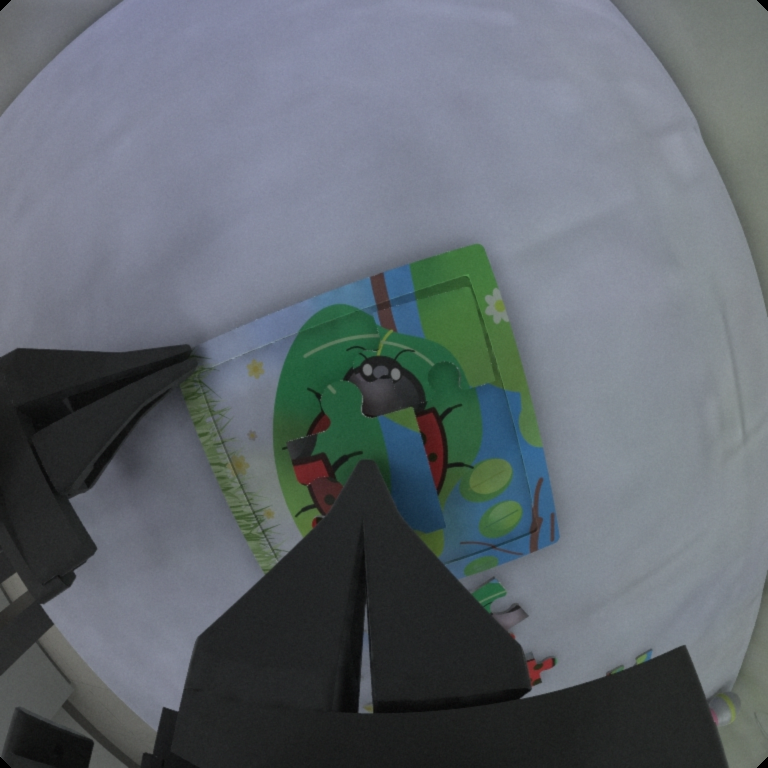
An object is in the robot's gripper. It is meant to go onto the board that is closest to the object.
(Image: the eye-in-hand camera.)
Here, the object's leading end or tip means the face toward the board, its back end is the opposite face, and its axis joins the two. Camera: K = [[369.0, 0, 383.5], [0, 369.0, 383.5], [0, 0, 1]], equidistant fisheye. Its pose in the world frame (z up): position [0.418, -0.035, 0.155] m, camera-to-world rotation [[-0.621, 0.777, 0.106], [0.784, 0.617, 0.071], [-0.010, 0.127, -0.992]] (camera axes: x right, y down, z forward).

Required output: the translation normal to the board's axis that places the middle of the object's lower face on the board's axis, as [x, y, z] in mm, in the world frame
[4.6, 4.1, 0.0]

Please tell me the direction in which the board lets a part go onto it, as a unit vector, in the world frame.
[0.00, 0.00, -1.00]

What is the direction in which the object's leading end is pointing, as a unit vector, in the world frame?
[0.17, 0.10, -0.98]

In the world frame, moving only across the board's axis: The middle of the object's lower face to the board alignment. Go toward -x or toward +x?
+x

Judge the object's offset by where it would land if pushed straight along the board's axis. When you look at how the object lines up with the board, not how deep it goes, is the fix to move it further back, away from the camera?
Yes

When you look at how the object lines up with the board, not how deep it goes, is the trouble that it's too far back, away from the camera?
No

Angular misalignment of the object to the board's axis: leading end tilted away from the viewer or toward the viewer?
Away

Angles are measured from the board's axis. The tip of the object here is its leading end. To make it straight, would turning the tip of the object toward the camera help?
Yes

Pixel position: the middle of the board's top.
[373, 460]

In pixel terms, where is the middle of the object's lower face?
[366, 485]

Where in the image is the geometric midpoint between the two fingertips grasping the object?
[367, 474]

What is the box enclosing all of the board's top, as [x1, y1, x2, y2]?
[197, 274, 537, 597]

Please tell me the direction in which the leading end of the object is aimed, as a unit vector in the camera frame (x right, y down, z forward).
[-0.02, 0.07, 1.00]

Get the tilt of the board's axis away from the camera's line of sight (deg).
19°

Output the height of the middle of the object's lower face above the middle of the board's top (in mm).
42.3 mm

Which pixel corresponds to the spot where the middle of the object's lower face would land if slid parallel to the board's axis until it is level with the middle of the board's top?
[372, 447]

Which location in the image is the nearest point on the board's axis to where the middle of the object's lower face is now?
[368, 503]
